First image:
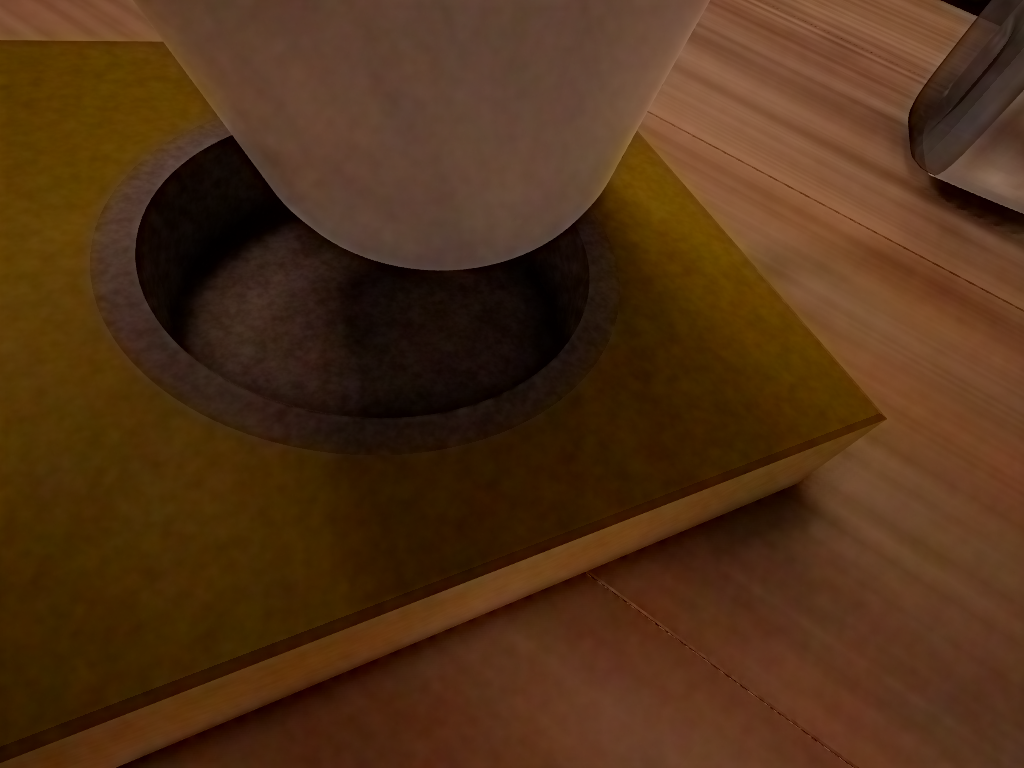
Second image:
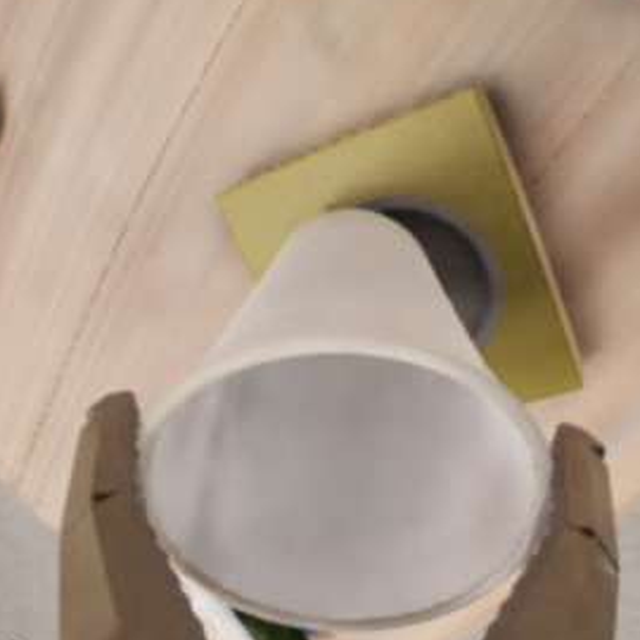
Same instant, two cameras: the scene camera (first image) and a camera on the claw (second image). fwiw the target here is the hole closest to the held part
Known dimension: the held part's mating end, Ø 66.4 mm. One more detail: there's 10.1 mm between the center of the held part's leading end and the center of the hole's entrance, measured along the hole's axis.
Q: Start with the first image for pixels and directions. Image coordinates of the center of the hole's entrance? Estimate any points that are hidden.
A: [383, 235]
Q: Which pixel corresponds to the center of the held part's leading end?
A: [441, 120]
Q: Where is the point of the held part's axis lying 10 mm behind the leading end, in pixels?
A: [438, 69]
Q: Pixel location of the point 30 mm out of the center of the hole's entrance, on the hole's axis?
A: [388, 43]
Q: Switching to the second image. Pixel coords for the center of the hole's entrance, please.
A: [405, 291]
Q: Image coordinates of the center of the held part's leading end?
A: [352, 278]
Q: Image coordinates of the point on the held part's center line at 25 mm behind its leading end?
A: [351, 309]
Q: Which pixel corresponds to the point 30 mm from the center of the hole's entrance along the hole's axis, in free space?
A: [388, 319]
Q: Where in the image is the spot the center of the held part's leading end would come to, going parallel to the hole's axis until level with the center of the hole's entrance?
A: [359, 270]
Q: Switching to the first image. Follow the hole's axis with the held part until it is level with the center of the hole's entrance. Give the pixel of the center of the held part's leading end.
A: [436, 171]
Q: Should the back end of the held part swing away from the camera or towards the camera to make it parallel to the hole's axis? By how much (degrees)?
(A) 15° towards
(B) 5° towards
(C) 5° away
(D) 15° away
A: D
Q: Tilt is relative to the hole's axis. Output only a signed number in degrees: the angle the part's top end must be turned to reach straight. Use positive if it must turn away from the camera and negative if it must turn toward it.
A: 15
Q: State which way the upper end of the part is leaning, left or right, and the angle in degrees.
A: Left, 8 degrees
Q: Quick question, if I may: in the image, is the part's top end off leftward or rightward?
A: It is off 8° leftward.
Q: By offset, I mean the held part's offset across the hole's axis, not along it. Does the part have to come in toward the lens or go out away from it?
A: in
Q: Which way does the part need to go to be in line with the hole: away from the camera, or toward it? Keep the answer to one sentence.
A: It needs to go toward the camera.
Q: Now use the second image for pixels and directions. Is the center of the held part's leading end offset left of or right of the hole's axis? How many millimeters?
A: 20 mm left
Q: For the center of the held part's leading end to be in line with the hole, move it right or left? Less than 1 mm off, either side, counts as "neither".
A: Right
